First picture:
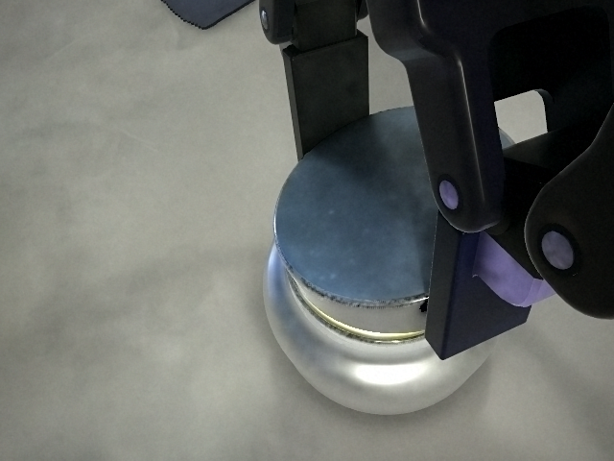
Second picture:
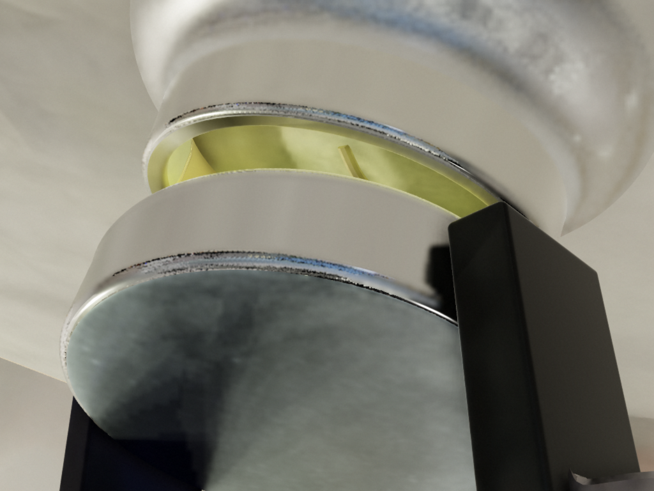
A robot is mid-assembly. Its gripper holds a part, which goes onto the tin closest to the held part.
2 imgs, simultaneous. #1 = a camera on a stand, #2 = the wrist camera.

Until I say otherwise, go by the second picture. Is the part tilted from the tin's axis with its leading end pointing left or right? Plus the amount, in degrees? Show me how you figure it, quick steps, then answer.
Leading end at (316, 336)
10 mm back along its center line: (303, 399)
If it were straight, that would be at (295, 404)
The difference has a component of 6.2 px right
At about 7.55 px/mm, that's 6.2 / 7.55 = 0.8 mm
Its tail end leans asin(0.8 / 10) = 5° that way, so its leading end points left
=> Left, 5°

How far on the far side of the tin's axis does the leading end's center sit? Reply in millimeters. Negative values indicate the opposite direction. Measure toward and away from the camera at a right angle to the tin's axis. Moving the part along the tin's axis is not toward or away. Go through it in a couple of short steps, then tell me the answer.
The second picture: leading end at (316, 336), tin at (337, 241)
The first picture: leading end at (401, 223), tin at (382, 243)
Let g be the gap along the axis, d the offset away from the second picture's camera, and s the offset to the right in the second picture
s ≈ 1.2 mm
In the second picture it looks 13.5 mm out along the axis: 0.9 g + 0.43 d = 13.5
In the first picture it looks 4.6 mm across the axis (right is positive): 0.95 d + 0.31 s = 4.6
Solving: g = 12.9 mm, d = 4.5 mm
=> 4.5

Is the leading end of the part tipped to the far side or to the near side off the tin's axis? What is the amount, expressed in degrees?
Far side, 16°
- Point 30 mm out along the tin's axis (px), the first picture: (384, 188)
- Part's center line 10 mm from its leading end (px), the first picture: (393, 199)
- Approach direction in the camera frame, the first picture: [0.12, 0.45, 0.88]
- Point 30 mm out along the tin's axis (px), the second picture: (272, 449)
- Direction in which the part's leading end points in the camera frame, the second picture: [0.16, -0.74, 0.65]
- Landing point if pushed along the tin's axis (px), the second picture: (341, 256)
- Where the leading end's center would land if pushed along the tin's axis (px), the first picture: (398, 244)

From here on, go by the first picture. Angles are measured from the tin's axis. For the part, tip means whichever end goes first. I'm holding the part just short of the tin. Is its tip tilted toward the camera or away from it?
Toward the camera.

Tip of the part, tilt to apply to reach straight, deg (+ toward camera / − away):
-9°
